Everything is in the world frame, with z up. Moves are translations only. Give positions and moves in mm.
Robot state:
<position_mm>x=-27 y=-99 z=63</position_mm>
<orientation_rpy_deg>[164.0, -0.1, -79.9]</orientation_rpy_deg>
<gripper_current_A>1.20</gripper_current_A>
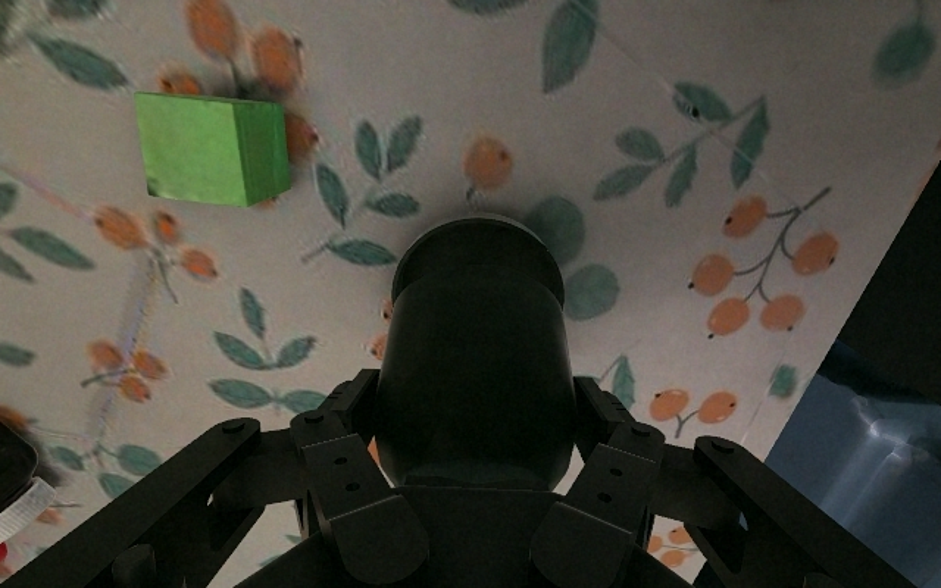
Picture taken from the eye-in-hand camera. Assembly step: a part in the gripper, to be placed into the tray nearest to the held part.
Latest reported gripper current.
1.20 A
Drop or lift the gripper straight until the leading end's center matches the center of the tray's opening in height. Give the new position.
x=-27 y=-99 z=44
